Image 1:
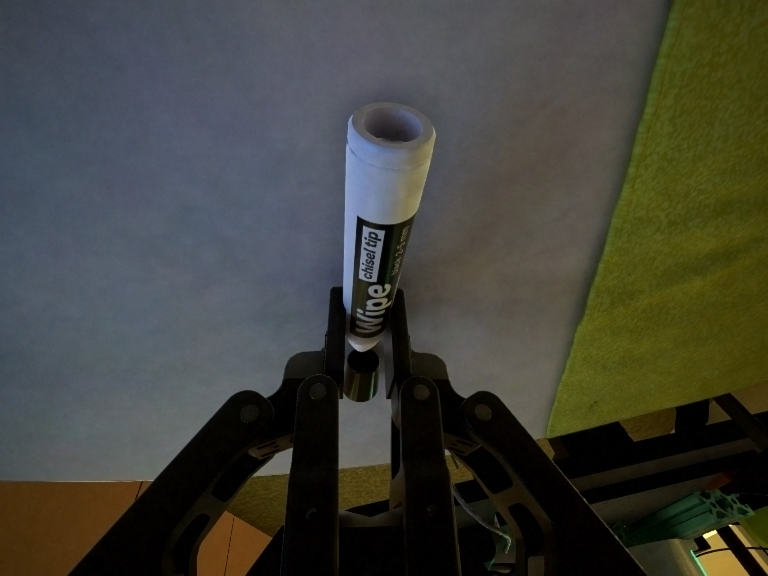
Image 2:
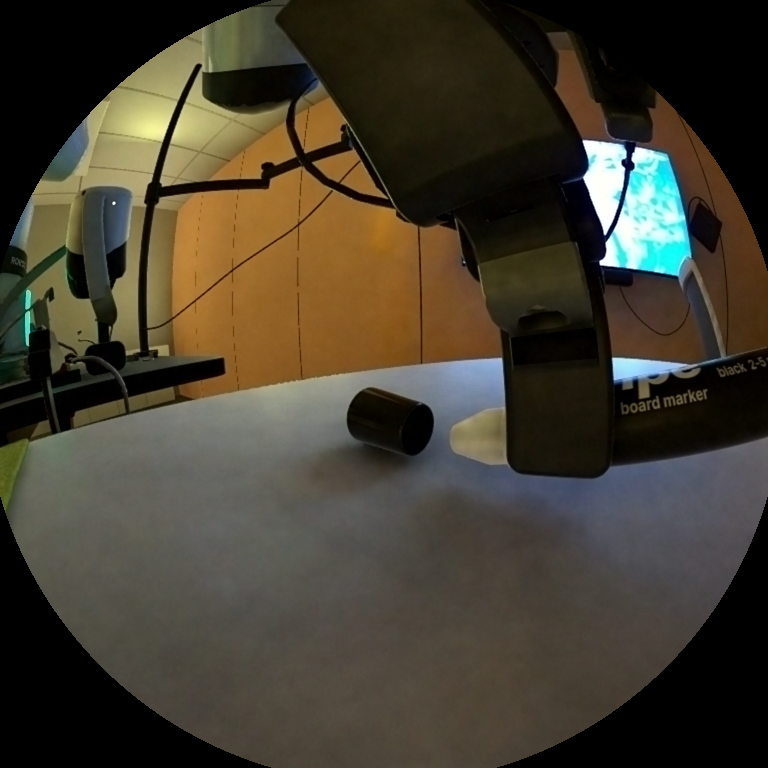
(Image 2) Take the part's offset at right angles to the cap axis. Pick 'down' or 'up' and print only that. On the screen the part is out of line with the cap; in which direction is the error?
up
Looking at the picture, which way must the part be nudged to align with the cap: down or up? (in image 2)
Down
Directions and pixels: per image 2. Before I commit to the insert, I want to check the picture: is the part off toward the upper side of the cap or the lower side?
It's off toward the upper side in the picture.
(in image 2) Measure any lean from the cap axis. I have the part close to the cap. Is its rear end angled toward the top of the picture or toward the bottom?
Top
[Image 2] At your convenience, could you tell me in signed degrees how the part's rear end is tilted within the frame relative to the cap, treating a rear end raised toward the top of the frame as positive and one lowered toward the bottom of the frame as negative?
+16°
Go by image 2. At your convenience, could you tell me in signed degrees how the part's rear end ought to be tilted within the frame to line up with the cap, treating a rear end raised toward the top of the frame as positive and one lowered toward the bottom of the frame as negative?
-16°
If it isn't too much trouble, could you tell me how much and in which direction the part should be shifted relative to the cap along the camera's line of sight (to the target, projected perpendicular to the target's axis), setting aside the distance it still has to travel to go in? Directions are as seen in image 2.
2 mm toward the camera
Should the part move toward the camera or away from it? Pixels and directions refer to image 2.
toward
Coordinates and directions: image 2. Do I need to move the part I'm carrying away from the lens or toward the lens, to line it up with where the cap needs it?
I need to move it toward the lens.
